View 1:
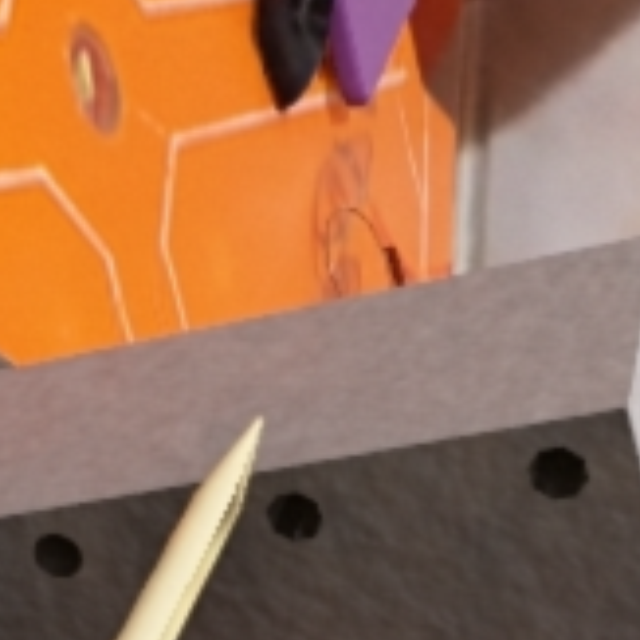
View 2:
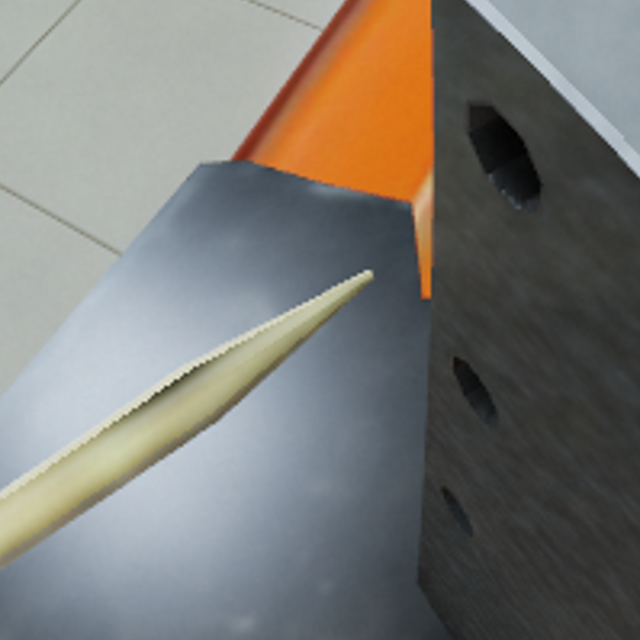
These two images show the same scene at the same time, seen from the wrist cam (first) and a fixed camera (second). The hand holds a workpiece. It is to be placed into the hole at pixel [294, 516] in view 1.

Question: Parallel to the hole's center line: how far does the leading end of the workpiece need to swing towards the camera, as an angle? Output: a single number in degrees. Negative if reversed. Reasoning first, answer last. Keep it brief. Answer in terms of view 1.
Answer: Leading end at (259, 420)
30 mm back along its center line: (171, 589)
If it were straight, that would be at (187, 572)
The difference has a component of 23.2 px further from the camera
At about 8.62 px/mm, that's 23.2 / 8.62 = 2.7 mm
Its tail end leans asin(2.7 / 30) = 5° that way, so its leading end points nearer to the camera
Answer: -5
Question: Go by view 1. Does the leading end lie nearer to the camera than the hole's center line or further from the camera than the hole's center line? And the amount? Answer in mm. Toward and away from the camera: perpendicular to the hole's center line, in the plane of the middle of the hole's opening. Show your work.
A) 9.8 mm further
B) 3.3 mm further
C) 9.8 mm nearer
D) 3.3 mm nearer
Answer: View 1: leading end at (259, 420), hole at (294, 516)
View 2: leading end at (371, 274), hole at (475, 393)
Let g be the gap along the axis, d the offset away from view 1's camera, and s the offset to the right in view 1
s ≈ -7.5 mm
In view 1 it looks -7.9 mm out along the axis: 0.55 g + 0.84 d + 0.03 s = -7.9
In view 2 it looks 2.0 mm out along the axis: 0.96 g + 0.09 d - 0.25 s = 2.0
Solving: g = 1.1 mm, d = -9.8 mm
Answer: C
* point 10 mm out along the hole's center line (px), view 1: (274, 565)
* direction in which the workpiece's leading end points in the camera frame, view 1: [0.33, -0.60, 0.73]
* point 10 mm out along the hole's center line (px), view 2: (359, 464)
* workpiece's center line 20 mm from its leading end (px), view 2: (157, 423)
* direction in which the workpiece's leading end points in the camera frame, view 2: [0.82, -0.57, -0.03]
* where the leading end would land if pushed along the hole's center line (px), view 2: (383, 267)
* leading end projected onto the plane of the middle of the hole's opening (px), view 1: (261, 415)
